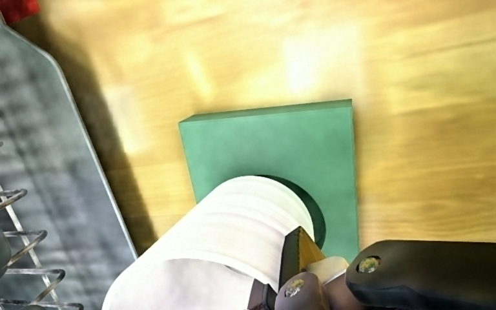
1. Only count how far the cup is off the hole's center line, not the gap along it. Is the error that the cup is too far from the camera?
No
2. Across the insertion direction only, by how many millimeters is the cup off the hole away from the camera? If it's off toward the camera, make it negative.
-5 mm
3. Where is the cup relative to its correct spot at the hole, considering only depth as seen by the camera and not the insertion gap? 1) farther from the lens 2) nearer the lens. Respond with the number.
2
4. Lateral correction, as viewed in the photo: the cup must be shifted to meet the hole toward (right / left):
Right
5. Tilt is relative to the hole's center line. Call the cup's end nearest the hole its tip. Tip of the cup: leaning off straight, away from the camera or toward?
Away
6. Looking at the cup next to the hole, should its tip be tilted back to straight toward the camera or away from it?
Its tip should be tilted back toward the camera.
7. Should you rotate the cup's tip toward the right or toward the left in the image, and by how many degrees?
Toward the right, 3°
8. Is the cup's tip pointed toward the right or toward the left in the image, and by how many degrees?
Toward the left, 3°
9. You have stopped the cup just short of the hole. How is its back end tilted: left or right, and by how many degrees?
Right, 3°
